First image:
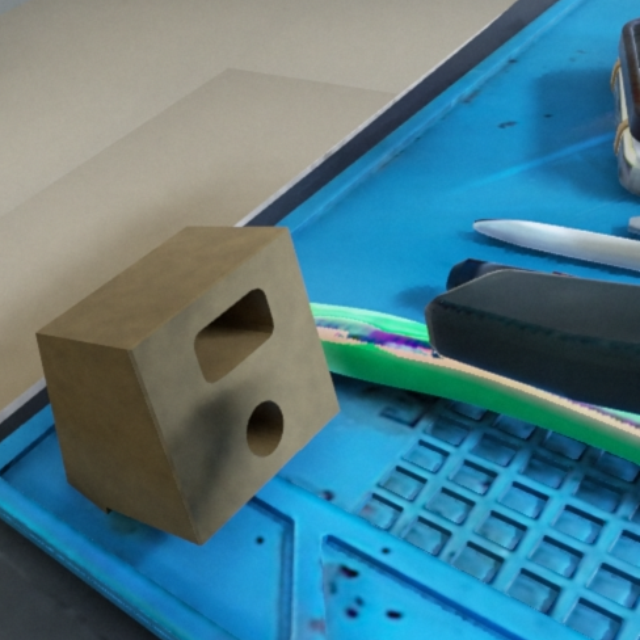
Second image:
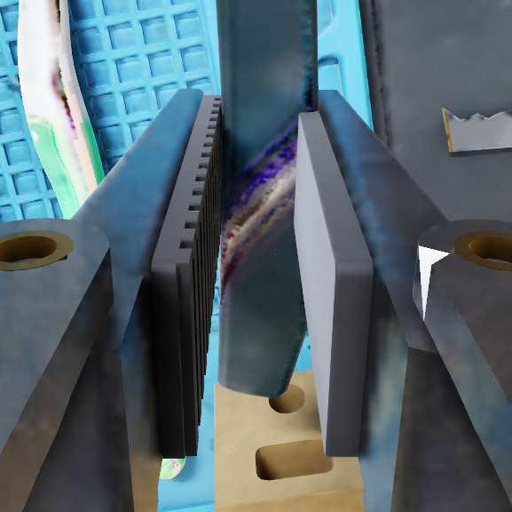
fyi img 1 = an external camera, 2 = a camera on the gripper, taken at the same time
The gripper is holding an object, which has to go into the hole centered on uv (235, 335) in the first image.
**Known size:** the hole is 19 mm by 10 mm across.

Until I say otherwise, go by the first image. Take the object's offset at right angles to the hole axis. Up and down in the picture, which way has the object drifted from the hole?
Up
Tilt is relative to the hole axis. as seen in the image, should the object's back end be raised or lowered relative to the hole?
it should be raised.
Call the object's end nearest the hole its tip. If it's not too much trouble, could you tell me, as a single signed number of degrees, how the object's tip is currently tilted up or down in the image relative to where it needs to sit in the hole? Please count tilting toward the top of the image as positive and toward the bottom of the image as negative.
+5°
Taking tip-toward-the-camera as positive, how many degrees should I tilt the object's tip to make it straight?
6 degrees
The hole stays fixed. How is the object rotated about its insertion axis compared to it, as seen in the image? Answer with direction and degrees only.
clockwise 5 degrees
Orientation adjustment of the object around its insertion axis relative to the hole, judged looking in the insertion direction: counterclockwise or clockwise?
counterclockwise
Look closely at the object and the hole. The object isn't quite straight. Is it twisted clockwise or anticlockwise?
clockwise
